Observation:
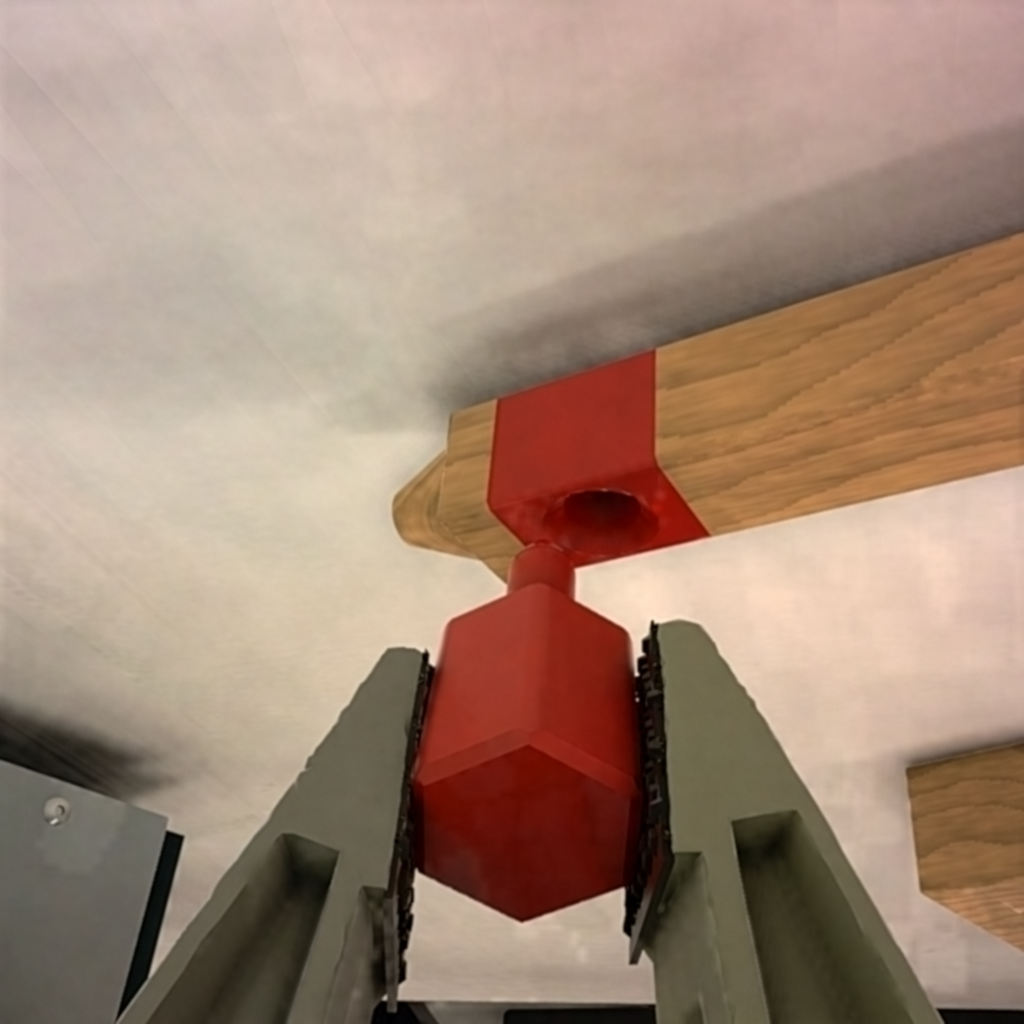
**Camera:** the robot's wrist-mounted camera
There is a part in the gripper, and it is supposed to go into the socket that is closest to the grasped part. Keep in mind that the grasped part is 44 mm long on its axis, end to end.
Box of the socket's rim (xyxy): [549, 493, 654, 551]
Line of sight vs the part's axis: 29 degrees
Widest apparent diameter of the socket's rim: 105 px
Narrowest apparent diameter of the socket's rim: 58 px
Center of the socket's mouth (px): [601, 523]
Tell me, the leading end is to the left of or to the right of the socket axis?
Left
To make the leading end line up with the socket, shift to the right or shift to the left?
Right
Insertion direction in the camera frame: [0.07, -0.83, 0.56]
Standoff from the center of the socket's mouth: 3.6 mm
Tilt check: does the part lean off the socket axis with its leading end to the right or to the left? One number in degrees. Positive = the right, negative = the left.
-1
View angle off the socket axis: 56 degrees
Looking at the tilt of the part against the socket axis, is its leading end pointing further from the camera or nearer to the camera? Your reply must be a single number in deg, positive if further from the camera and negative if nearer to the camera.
29
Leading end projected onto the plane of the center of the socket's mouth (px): [545, 523]
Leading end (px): [543, 551]
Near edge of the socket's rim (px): [604, 493]
